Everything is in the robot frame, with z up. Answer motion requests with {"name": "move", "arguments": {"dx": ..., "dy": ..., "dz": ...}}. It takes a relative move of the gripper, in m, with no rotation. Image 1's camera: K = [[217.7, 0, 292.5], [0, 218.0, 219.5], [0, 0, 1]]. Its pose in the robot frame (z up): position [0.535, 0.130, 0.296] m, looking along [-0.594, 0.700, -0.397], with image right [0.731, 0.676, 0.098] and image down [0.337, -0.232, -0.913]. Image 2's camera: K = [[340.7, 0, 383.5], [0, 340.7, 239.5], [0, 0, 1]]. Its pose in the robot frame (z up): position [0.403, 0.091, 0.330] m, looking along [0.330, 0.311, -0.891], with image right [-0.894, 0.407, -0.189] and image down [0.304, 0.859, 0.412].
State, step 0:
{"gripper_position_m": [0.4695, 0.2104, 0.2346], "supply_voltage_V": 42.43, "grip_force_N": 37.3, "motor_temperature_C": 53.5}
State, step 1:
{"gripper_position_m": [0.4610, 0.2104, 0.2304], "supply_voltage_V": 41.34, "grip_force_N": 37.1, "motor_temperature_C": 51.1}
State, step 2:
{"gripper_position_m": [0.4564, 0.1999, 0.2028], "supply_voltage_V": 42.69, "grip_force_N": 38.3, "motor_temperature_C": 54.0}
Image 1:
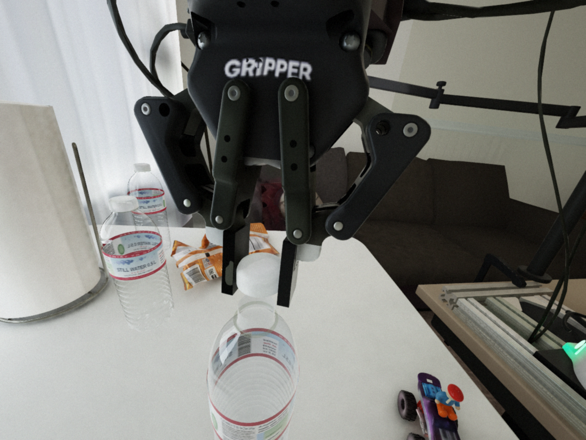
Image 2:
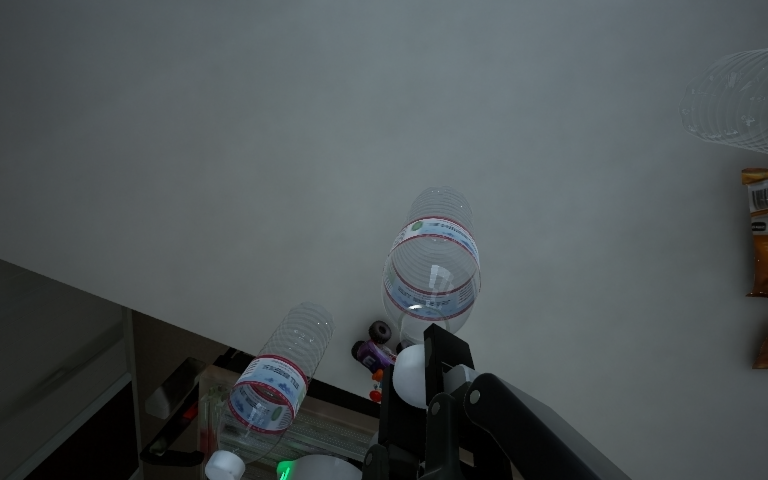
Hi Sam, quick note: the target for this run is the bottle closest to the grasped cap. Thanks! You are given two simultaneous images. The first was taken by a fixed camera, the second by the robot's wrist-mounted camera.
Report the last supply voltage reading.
42.69 V
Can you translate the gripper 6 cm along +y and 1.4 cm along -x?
{"name": "move", "arguments": {"dx": -0.0140, "dy": 0.0600, "dz": 0.0000}}
